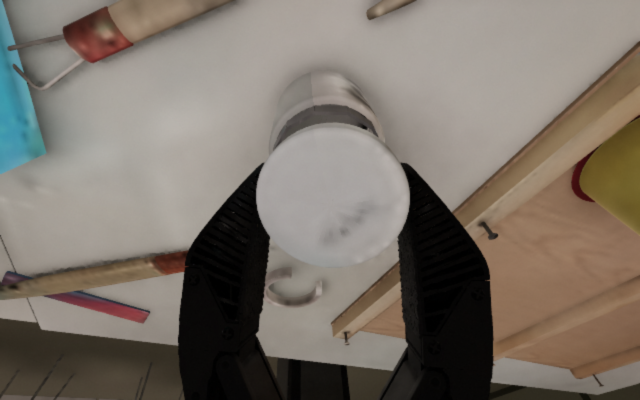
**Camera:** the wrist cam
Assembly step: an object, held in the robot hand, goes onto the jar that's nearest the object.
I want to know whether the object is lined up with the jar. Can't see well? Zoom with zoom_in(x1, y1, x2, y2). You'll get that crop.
zoom_in(200, 50, 430, 280)
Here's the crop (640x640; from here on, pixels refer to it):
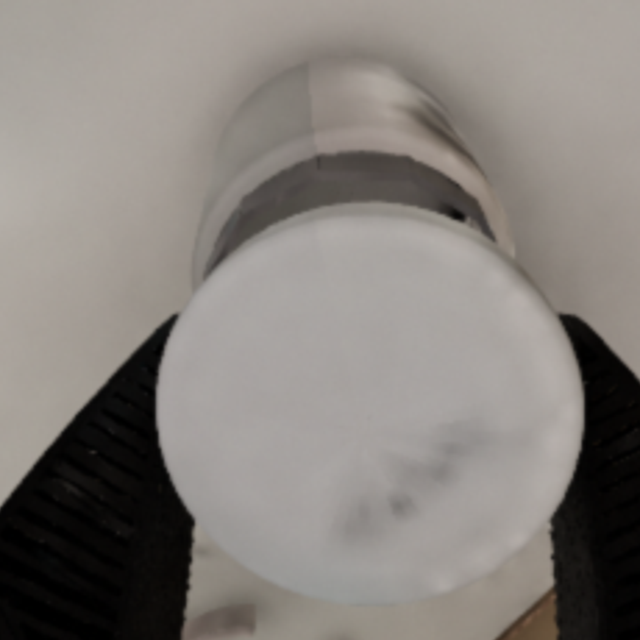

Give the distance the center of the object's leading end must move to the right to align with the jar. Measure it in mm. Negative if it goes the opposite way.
0

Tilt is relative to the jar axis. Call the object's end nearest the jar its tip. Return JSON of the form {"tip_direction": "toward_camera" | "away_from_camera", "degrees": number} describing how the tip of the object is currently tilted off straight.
{"tip_direction": "away_from_camera", "degrees": 16.9}

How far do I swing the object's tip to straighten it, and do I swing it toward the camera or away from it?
16.9°, toward the camera

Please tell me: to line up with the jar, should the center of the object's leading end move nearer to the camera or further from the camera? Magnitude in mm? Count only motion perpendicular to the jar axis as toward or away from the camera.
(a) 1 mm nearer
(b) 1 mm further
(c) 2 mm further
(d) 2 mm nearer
d

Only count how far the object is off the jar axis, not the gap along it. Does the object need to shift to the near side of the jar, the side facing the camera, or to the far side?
near
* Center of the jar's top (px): (358, 321)
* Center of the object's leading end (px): (367, 405)
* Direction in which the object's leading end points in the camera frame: [0.09, -0.41, 0.91]
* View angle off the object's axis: 23.2 degrees
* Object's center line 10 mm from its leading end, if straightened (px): (373, 450)
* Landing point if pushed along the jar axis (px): (357, 332)
